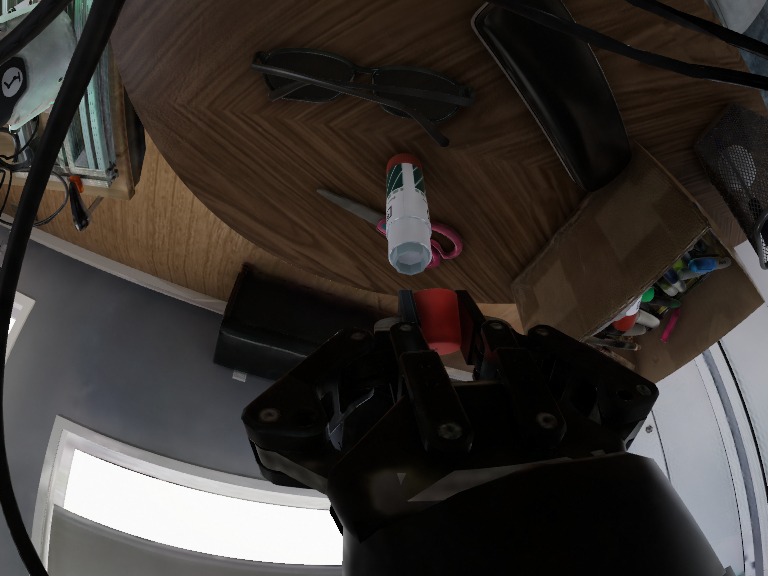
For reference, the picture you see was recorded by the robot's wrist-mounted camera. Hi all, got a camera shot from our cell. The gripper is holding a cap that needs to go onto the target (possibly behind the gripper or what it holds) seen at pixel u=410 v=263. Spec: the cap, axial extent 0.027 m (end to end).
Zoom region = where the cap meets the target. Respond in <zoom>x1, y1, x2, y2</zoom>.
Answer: <zoom>340, 240, 500, 400</zoom>
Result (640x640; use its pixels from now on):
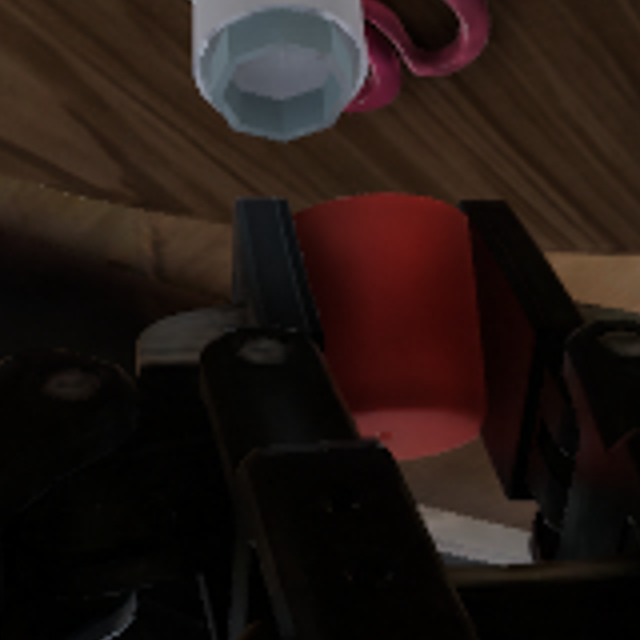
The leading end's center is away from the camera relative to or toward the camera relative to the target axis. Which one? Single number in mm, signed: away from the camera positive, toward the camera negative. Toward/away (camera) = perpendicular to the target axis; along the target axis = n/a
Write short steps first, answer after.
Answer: Leading end at [370, 238], target at [282, 93]
Gap along the axis ≈ 17.7 mm
Pushed straight on, it lands at [359, 136]
Its miss has a component of 49.5 px away from the camera
Scale that way ≈ 5.1 px/mm
Offset = 49.5 / 5.1 = 9.7 mm
Answer: 9.7
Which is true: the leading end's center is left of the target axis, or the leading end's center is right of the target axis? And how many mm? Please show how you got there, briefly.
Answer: Leading end at [370, 238], target at [282, 93]
Gap along the axis ≈ 17.7 mm
Pushed straight on, it lands at [359, 136]
Its miss has a component of 73.8 px right
Scale that way ≈ 7.43 px/mm
Offset = 73.8 / 7.43 = 9.9 mm
Answer: right, 9.9 mm
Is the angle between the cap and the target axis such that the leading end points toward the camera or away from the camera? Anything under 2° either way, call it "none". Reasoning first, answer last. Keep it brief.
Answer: Leading end at [370, 238]
20 mm back along its center line: [382, 386]
If it were straight, that would be at [382, 370]
The difference has a component of 20.1 px away from the camera
At about 4.35 px/mm, that's 20.1 / 4.35 = 4.6 mm
Its rear end leans asin(4.6 / 20) = 13° that way, so its leading end points toward the camera
Answer: toward
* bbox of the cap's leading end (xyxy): [268, 192, 471, 278]
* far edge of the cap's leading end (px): [370, 278]
